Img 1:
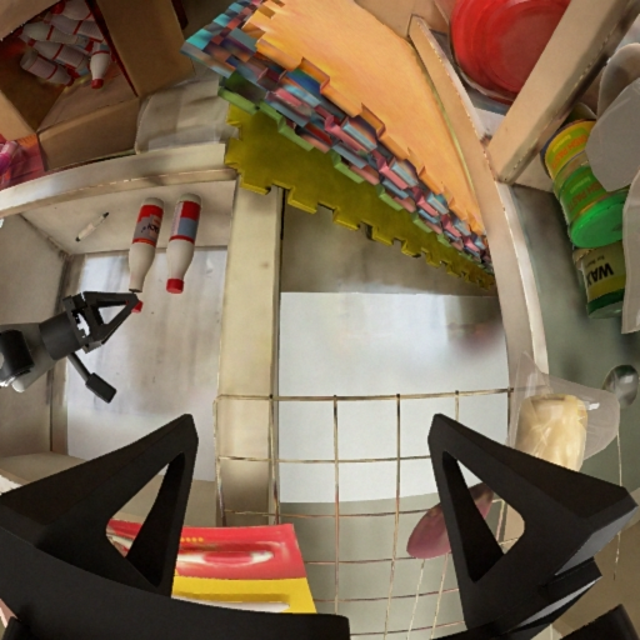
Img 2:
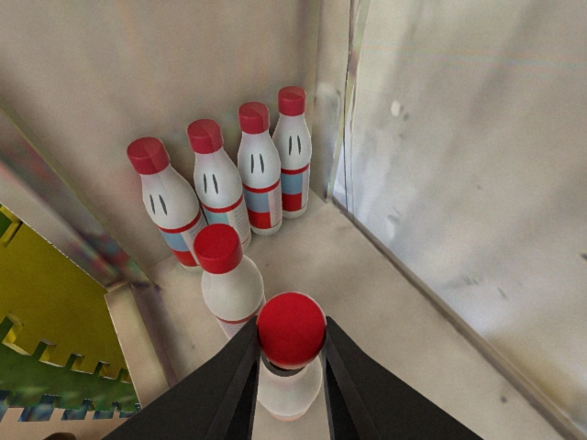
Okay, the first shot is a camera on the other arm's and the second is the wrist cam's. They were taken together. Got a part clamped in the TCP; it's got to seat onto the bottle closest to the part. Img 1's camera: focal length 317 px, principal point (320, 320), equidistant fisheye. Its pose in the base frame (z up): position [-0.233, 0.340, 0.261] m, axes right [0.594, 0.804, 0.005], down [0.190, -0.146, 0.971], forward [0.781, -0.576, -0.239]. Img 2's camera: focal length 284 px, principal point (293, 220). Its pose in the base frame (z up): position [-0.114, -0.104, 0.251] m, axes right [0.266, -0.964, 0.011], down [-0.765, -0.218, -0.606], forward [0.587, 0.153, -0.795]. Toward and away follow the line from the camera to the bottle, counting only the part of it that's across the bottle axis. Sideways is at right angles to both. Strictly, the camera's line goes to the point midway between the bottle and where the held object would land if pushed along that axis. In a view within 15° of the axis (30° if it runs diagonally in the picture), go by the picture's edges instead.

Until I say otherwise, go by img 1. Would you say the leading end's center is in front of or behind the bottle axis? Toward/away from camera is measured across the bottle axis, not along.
behind

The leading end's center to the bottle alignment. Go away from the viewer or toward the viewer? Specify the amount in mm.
toward, 2.4 mm

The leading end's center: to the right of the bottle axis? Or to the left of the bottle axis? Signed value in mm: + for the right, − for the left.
+2.3

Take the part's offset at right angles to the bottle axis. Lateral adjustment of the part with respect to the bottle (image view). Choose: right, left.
Left

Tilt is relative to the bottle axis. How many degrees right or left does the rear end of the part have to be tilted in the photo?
7° right.
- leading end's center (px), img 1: (135, 301)
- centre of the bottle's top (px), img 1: (135, 290)
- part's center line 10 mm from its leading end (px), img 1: (133, 307)
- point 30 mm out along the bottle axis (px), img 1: (132, 311)
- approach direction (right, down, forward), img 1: [0.00, -0.97, 0.24]
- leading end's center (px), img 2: (291, 332)
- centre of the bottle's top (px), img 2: (285, 348)
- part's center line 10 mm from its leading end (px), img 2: (291, 327)
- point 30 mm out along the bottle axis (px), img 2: (284, 326)
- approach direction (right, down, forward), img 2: [-0.01, 0.61, 0.80]
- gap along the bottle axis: 14.1 mm
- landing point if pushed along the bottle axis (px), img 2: (291, 342)
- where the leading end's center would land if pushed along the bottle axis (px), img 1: (136, 291)
